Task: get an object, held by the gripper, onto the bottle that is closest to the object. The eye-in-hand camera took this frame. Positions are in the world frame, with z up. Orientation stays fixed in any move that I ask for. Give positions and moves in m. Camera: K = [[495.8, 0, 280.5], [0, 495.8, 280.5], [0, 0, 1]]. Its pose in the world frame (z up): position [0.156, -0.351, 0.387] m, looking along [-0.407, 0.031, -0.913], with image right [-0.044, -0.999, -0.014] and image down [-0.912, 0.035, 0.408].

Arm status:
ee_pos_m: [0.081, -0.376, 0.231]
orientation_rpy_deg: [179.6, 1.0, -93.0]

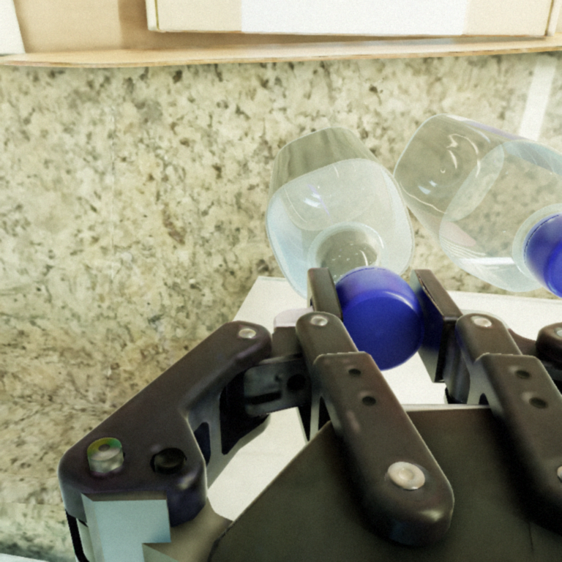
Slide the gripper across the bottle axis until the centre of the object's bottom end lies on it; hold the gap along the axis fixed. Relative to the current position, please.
[0.002, 0.003, 0.000]
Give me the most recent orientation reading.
[179.6, 1.0, -93.0]
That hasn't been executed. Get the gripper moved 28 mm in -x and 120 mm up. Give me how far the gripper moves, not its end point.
[-0.028, 0.000, 0.120]
